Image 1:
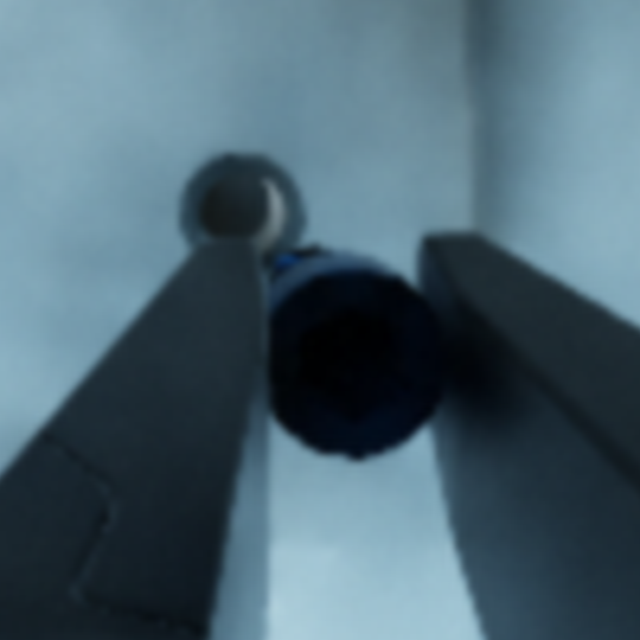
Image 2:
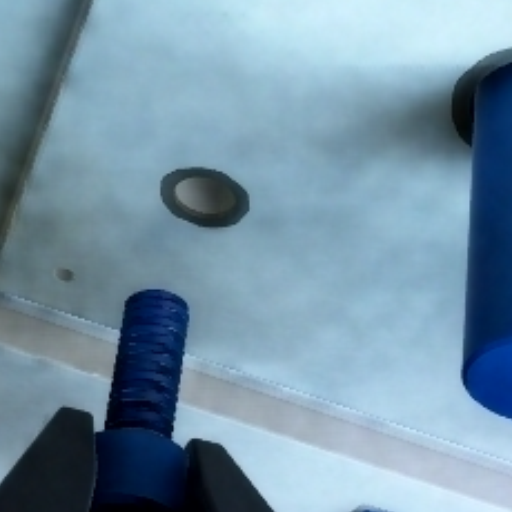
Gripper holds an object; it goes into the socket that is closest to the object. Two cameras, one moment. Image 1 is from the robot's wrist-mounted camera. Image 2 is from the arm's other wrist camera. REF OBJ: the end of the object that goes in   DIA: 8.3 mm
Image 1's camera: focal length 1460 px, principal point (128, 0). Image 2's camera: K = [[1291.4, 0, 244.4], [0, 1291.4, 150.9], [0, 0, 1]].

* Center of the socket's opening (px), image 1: (242, 215)
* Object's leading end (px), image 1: (313, 292)
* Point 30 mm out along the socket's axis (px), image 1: (288, 269)
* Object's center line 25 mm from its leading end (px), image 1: (347, 354)
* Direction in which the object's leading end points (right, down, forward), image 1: [0.03, 0.03, 1.00]
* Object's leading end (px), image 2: (157, 307)
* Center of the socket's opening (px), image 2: (204, 198)
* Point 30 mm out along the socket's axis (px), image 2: (162, 377)
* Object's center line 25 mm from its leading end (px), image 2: (128, 491)
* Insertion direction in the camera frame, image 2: [0.15, -0.73, 0.67]
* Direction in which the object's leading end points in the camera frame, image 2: [0.09, -0.77, 0.63]
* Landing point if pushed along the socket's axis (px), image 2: (190, 175)
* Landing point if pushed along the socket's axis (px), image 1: (275, 249)
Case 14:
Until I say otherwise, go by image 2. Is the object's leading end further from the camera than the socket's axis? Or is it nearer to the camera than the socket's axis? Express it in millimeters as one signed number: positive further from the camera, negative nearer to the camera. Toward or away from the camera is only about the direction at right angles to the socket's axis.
-4.0
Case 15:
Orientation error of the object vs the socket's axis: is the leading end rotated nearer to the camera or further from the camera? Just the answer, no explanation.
Nearer
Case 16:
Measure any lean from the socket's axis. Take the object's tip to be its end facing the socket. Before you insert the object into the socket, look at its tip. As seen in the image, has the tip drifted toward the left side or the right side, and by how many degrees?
The left side, 4 degrees
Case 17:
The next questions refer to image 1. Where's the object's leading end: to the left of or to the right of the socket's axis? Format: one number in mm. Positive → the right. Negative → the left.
+3.4
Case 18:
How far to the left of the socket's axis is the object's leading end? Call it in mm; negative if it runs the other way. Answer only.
-3.4
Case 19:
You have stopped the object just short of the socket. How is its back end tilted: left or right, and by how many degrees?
Left, 5°
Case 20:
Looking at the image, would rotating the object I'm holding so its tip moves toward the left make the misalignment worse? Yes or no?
No
